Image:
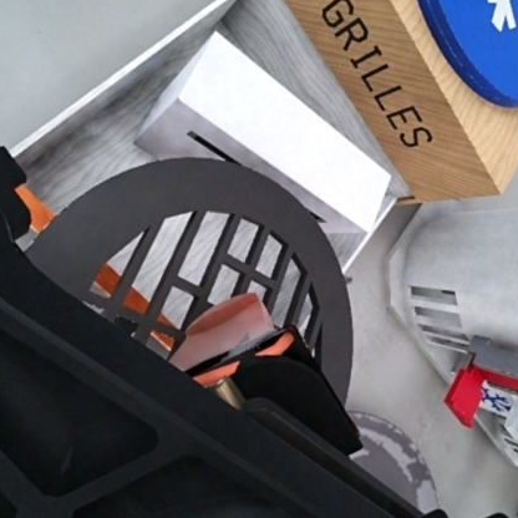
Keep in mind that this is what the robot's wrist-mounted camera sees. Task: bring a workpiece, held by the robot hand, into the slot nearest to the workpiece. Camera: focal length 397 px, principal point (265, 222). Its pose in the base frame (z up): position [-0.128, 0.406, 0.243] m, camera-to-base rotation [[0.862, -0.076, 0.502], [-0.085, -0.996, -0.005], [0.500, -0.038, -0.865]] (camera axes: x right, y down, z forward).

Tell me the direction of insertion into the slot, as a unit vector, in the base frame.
[0.54, 0.84, 0.00]
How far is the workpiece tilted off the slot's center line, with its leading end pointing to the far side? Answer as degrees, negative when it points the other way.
6
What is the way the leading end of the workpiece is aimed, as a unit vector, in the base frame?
[0.54, 0.83, -0.11]
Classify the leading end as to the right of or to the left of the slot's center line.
Right
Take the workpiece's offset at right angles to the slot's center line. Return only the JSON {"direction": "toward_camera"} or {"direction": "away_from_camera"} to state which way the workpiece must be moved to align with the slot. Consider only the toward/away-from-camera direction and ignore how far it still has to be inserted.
{"direction": "away_from_camera"}
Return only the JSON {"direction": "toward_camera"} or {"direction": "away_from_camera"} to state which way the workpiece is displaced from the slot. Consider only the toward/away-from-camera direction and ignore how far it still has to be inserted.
{"direction": "toward_camera"}
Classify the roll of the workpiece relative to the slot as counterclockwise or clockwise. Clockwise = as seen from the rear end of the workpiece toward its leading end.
Clockwise
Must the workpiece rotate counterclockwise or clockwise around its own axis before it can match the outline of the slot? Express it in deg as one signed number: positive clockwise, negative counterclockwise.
-4
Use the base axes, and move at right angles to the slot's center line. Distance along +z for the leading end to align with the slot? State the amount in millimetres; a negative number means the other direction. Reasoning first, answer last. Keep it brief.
Move right ≈ -9.1 mm, along [0.77, -0.49, 0.42]
Move to the far side ≈ 20.0 mm, along [0.35, -0.22, -0.91]
z: -9.1 × 0.42 + 20.0 × -0.91 = -22.0 mm
=> -22.0
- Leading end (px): (280, 188)
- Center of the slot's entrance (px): (262, 181)
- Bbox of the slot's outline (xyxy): [192, 135, 322, 219]
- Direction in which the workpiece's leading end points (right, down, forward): [0.34, -0.87, 0.36]
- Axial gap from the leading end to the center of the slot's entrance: 6.8 mm
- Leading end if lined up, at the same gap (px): (256, 193)
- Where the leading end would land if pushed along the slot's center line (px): (286, 175)
